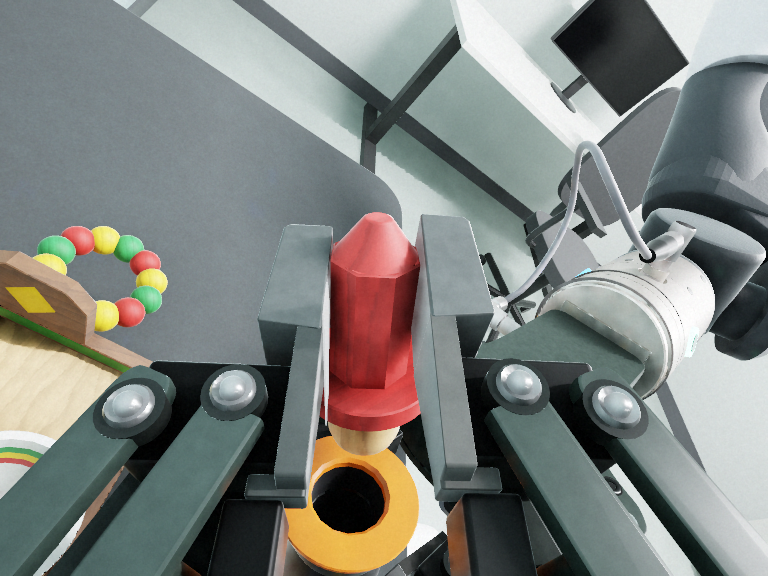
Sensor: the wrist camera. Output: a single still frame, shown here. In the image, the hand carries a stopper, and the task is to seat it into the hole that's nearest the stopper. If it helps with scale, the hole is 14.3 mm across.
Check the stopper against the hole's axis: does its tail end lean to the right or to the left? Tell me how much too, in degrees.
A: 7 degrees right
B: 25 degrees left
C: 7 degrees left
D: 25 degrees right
C
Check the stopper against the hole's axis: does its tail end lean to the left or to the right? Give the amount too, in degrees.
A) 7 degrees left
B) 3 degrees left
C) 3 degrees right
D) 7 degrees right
A
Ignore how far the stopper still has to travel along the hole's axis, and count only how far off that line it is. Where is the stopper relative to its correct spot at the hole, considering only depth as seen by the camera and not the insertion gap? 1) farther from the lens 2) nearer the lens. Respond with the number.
1
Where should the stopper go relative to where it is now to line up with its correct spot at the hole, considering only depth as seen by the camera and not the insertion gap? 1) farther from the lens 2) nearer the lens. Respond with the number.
2
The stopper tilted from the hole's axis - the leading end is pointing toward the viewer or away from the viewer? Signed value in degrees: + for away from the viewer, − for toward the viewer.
3
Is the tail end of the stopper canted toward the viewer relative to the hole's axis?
yes
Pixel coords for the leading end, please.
(363, 429)
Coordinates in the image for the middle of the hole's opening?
(349, 493)
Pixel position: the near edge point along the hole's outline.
(339, 530)
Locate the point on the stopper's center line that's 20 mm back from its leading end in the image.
(368, 352)
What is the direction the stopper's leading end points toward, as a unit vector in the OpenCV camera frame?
[-0.07, 0.84, 0.54]
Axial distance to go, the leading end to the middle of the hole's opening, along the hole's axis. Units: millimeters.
8.9 mm
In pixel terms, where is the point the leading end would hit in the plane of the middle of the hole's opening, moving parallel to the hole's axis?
(355, 457)
